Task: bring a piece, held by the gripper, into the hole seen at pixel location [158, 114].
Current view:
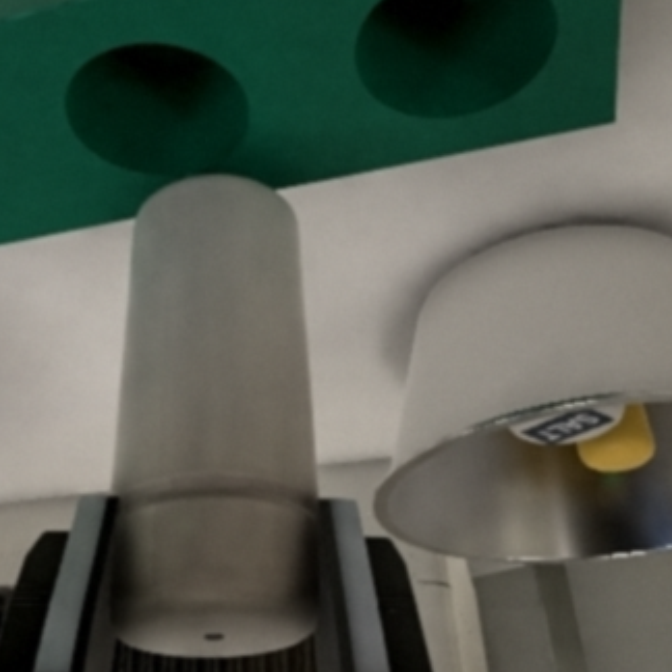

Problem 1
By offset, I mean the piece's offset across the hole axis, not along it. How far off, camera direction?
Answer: 20.5 mm too far from the camera.
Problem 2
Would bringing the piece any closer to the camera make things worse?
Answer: No
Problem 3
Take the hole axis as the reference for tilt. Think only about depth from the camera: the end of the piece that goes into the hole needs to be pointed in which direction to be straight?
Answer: Toward the camera
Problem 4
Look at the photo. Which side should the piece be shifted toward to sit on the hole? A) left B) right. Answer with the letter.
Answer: A
